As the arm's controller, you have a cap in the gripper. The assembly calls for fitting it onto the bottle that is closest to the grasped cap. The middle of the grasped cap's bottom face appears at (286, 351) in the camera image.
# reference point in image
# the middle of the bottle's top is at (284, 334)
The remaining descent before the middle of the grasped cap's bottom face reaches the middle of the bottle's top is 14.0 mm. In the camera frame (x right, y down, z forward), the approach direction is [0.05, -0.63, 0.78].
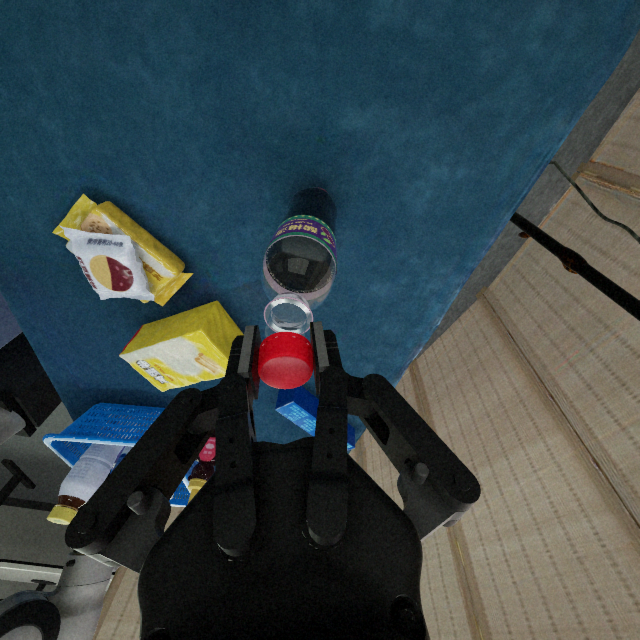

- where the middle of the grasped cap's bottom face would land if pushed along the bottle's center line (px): (289, 334)
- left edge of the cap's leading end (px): (259, 348)
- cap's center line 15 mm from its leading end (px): (285, 370)
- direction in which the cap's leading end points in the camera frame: [-0.08, -0.63, 0.77]
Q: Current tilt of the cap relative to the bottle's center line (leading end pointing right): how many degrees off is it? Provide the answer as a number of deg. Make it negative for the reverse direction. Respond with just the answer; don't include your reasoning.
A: -8
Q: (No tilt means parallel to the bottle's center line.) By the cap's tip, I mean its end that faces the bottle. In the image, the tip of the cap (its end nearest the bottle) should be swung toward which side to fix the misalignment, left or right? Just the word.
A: right
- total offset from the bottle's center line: 3 mm
